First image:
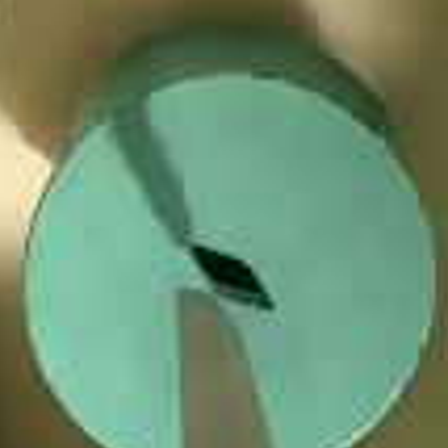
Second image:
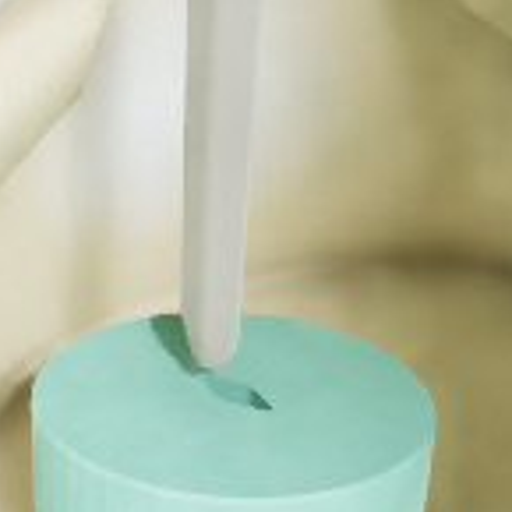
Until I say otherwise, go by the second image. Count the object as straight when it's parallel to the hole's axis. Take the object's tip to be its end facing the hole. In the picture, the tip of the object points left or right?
right
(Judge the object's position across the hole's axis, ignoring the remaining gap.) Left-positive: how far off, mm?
3.2 mm
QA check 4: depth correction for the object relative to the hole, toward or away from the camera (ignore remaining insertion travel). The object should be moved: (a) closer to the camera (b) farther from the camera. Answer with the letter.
b
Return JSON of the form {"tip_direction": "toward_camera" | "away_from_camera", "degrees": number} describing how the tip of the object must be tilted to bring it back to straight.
{"tip_direction": "toward_camera", "degrees": 8}
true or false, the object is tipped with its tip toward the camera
false
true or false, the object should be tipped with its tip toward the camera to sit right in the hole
true
